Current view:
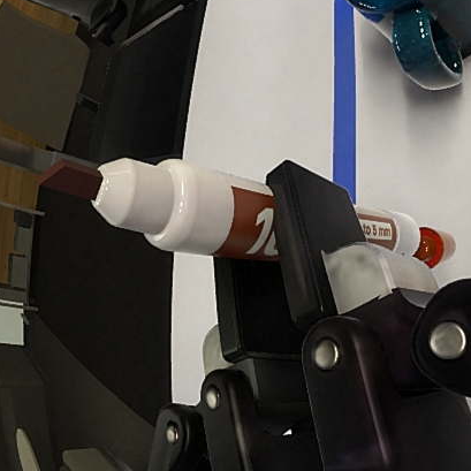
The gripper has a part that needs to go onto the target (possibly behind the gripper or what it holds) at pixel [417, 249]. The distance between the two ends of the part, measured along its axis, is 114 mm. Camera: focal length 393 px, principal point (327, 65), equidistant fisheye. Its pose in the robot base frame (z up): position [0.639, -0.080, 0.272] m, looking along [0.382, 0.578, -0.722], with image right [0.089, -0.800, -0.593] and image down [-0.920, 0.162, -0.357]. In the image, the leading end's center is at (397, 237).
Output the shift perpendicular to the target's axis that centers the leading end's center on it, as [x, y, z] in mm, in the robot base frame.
[-5.3, 2.2, 0.0]
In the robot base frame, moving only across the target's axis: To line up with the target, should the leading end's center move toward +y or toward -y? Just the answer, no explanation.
+y
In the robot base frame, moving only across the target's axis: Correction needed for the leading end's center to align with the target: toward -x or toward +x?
-x
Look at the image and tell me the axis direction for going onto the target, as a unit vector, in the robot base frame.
[0.00, 0.00, -1.00]
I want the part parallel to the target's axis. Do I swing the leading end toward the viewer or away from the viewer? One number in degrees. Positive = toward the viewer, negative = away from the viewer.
0
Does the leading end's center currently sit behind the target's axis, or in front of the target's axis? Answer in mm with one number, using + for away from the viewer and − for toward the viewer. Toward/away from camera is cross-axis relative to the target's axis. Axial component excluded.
-2.7
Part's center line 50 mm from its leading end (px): (306, 228)
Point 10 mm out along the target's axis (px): (406, 250)
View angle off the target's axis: 24°
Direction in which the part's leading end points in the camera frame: [0.60, 0.39, 0.70]
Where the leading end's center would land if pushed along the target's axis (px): (422, 236)
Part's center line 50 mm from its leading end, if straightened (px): (306, 236)
